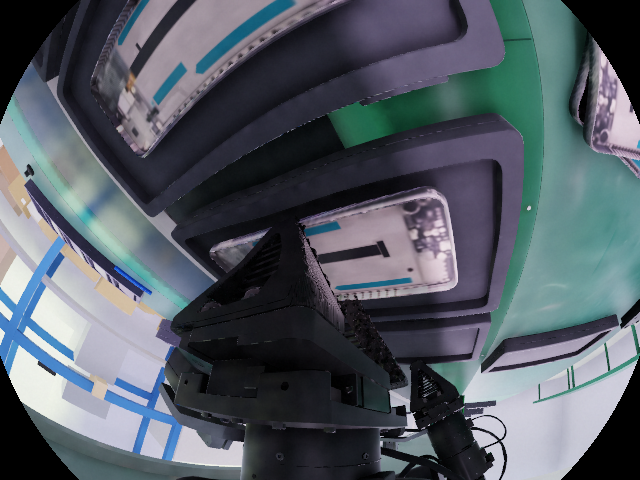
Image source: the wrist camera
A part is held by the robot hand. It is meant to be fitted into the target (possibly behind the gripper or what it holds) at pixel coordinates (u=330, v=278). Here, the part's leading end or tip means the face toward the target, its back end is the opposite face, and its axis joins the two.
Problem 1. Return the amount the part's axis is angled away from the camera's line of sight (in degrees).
55 degrees
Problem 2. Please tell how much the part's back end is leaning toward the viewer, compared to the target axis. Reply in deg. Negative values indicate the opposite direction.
1
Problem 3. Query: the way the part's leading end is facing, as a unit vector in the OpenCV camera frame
[0.23, -0.73, 0.65]
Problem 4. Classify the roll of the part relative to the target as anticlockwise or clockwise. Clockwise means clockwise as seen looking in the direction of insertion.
anticlockwise
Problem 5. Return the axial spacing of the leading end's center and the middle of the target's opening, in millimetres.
2 mm
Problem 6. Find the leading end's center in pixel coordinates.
(320, 262)
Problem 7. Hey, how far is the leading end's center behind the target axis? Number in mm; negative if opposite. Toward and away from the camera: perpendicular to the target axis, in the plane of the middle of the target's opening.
-20
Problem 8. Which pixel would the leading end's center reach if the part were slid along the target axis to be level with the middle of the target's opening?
(321, 260)
